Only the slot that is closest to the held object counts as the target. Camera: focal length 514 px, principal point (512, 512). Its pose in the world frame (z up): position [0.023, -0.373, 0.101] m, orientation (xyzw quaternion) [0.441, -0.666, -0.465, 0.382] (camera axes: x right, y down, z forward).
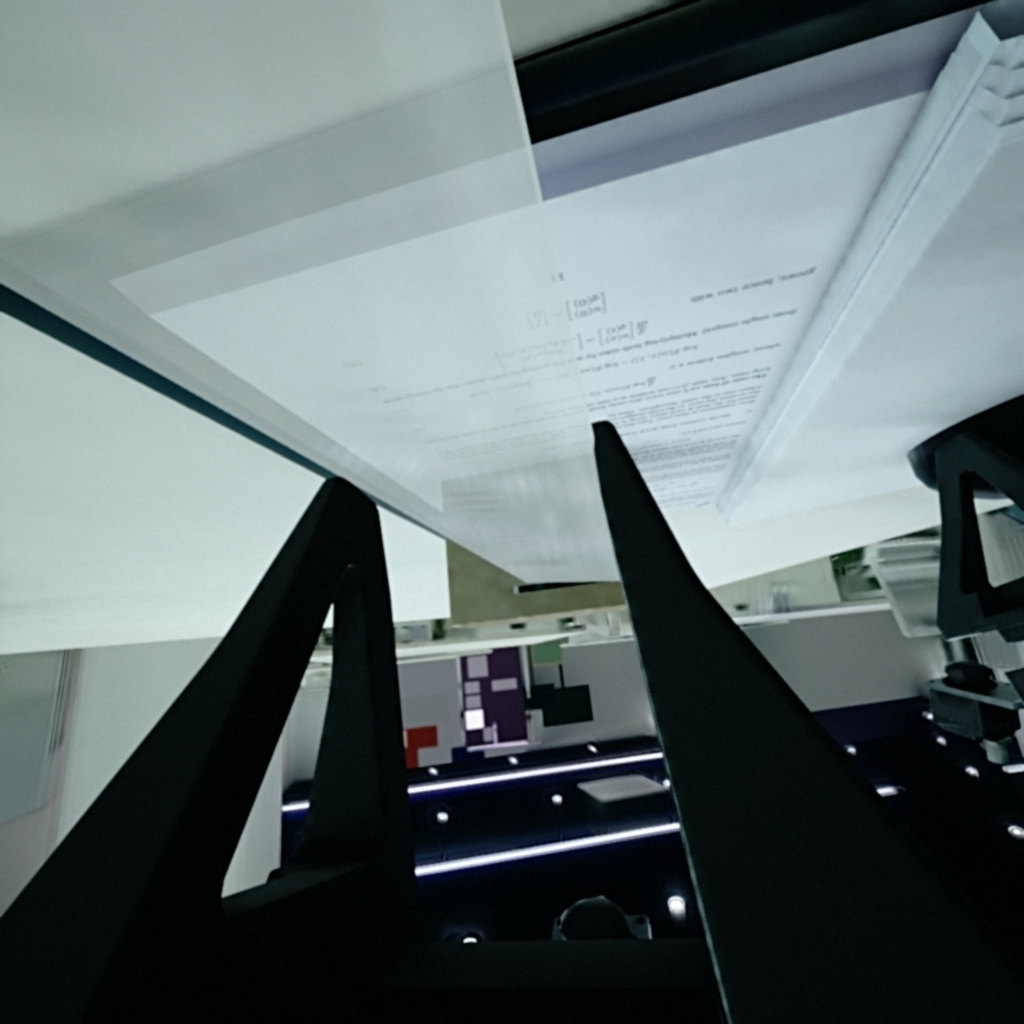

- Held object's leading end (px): (574, 579)
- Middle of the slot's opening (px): (565, 583)
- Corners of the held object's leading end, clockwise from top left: (526, 578), (623, 576), (623, 580), (526, 582)
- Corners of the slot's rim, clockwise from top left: (517, 586), (614, 573), (615, 580), (518, 593)
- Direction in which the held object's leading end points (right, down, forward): [0.23, 0.25, 0.94]
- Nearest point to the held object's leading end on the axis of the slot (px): (564, 582)
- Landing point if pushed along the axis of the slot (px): (575, 580)

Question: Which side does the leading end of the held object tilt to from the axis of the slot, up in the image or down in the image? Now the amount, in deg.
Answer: 0°

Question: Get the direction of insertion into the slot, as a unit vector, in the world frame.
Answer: [-1.00, 0.07, 0.00]

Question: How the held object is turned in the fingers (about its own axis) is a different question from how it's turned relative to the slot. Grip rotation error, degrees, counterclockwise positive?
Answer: -7°

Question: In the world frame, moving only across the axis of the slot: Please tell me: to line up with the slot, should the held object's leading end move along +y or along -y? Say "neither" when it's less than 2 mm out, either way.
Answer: +y

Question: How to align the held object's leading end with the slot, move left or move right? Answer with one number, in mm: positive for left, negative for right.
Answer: 4.3

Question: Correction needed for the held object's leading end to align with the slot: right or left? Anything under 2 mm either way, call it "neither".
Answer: Left

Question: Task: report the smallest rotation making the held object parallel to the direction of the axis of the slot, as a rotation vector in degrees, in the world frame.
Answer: [0, 0, 1]

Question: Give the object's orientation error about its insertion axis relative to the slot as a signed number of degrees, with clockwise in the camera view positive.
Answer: 6°

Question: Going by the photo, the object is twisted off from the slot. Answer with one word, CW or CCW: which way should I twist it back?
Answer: CCW

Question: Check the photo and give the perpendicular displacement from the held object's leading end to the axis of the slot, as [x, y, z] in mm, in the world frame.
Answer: [0.3, 4.4, 0.8]
